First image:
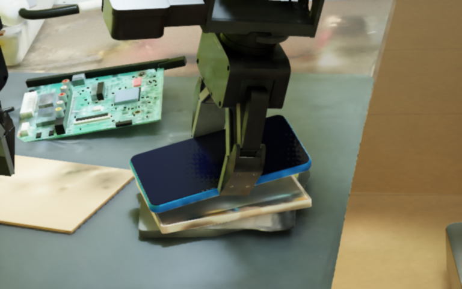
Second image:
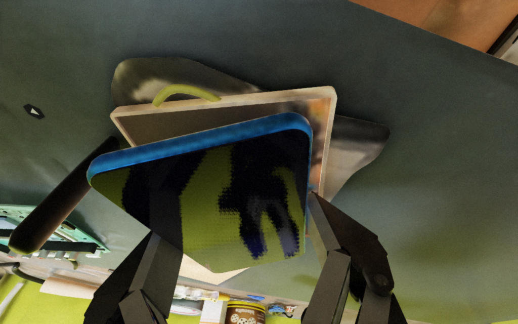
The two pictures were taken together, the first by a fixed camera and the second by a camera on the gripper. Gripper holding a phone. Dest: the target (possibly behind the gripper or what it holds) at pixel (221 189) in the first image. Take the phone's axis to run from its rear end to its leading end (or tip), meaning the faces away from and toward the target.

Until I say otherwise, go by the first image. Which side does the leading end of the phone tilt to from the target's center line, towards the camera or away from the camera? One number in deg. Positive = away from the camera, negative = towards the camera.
+13
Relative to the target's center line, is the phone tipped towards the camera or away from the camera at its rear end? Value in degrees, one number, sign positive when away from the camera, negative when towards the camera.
-13
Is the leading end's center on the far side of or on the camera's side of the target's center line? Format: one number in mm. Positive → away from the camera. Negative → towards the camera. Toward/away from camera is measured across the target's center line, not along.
-1.4
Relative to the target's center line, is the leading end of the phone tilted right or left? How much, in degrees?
3 degrees right
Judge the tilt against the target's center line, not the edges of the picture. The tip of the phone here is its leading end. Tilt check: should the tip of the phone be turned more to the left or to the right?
left
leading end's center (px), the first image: (219, 166)
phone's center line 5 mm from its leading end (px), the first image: (219, 161)
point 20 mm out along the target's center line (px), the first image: (219, 168)
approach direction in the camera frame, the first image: [0.07, 0.91, 0.40]
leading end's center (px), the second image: (238, 219)
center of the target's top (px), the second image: (241, 189)
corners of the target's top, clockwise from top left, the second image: (114, 115), (331, 95), (318, 234), (199, 233)
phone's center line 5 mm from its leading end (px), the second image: (239, 227)
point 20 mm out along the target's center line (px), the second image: (236, 216)
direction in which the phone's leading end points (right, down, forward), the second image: [-0.15, -0.76, 0.64]
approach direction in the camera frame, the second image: [0.08, -0.71, 0.70]
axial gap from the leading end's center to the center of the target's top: 22.4 mm
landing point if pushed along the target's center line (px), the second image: (243, 189)
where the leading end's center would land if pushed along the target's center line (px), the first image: (221, 189)
